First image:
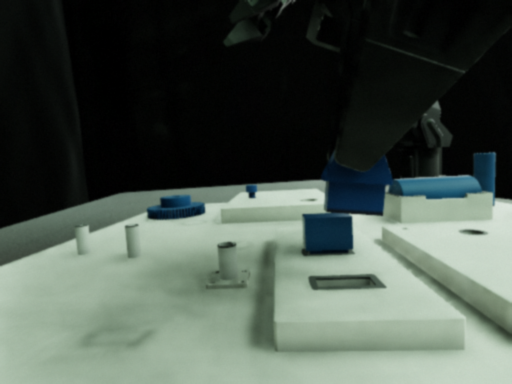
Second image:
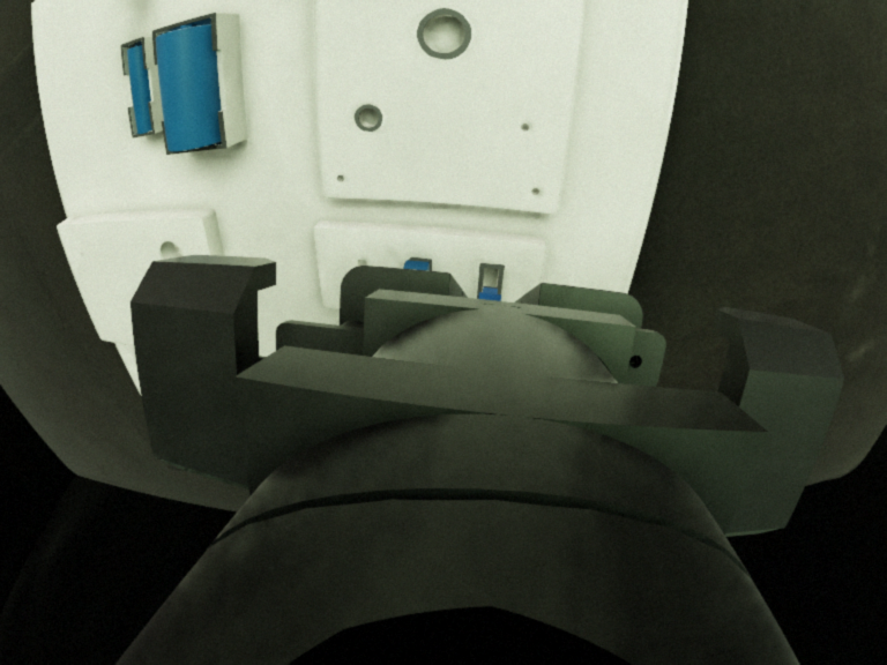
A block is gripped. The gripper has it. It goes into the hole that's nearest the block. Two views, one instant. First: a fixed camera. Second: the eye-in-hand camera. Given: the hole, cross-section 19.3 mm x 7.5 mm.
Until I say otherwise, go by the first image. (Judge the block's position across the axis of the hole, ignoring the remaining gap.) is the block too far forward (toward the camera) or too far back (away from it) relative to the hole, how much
too far back, 1.4 mm
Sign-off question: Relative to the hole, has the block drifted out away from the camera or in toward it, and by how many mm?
Out away from the camera, 1.4 mm
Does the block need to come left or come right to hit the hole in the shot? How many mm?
Left, 3.2 mm
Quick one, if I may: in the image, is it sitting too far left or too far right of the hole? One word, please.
right
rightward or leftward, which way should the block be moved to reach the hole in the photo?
leftward
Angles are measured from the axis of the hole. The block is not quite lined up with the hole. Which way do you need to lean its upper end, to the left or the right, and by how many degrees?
To the left, 6°
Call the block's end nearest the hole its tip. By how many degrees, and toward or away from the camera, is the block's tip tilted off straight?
2 degrees, toward the camera.
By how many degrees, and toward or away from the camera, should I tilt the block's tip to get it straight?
2 degrees, away from the camera.
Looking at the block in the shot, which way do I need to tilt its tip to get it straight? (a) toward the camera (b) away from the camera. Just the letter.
b
